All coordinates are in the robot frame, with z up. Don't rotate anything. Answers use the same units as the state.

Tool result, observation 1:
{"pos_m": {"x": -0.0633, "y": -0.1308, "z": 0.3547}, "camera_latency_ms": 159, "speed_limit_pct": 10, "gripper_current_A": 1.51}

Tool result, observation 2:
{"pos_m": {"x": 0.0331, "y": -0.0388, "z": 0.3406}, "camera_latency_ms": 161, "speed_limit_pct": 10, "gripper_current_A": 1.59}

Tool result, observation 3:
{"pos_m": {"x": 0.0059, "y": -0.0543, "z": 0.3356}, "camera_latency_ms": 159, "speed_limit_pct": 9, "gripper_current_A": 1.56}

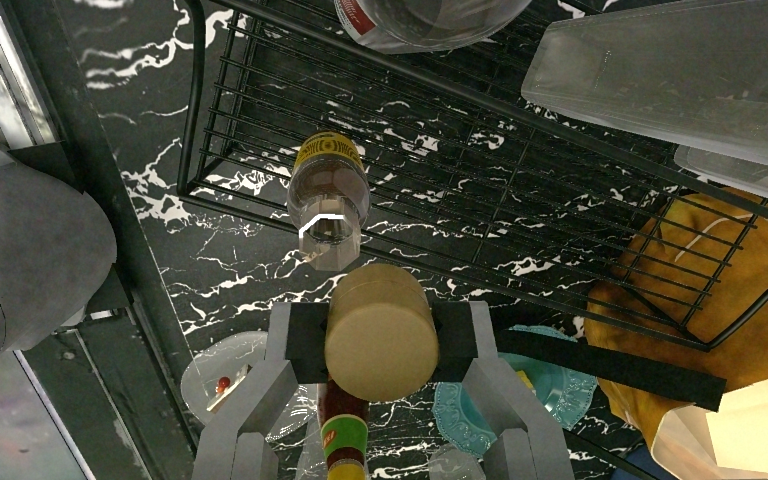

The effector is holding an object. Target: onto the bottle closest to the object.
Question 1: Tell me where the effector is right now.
{"x": 0.0059, "y": -0.0543, "z": 0.3356}

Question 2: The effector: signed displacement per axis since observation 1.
{"x": 0.0692, "y": 0.0765, "z": -0.0191}

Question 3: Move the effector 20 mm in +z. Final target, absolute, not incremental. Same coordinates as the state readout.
{"x": 0.0059, "y": -0.0543, "z": 0.3556}
